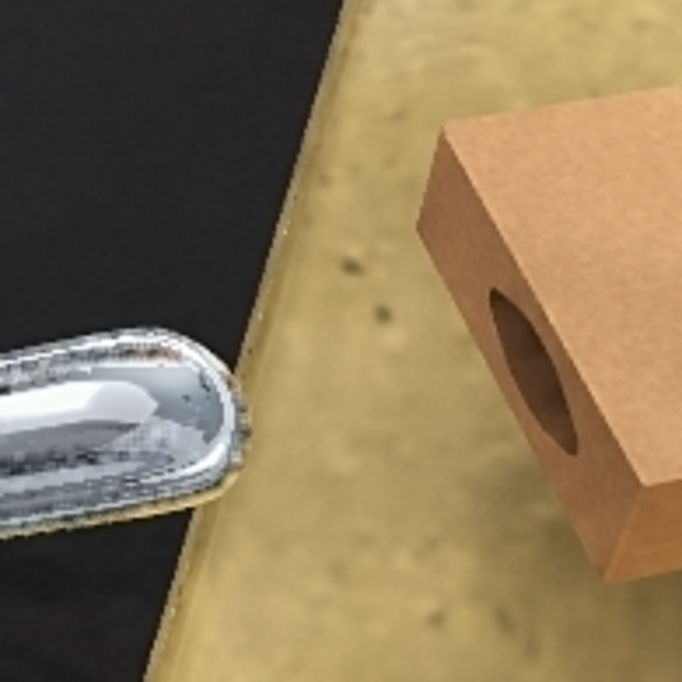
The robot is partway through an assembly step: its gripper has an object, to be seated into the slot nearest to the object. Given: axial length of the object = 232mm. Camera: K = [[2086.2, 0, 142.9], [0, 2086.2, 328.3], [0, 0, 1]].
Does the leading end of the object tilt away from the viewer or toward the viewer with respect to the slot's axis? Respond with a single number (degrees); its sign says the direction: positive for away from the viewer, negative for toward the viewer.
0
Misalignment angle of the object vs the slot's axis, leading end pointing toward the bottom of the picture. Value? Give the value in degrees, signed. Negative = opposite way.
0
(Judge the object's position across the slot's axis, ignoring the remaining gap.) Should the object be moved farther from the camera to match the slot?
Yes
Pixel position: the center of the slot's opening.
(532, 369)
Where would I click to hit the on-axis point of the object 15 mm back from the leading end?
(90, 427)
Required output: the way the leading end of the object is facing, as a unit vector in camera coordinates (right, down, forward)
[0.95, -0.17, 0.25]
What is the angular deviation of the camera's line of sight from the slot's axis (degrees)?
66°
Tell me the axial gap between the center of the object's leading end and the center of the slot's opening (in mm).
31.8 mm
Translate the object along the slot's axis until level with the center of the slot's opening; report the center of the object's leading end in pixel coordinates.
(555, 340)
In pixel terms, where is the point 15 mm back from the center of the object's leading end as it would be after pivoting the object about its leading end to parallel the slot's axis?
(90, 428)
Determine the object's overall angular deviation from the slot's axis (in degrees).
0°
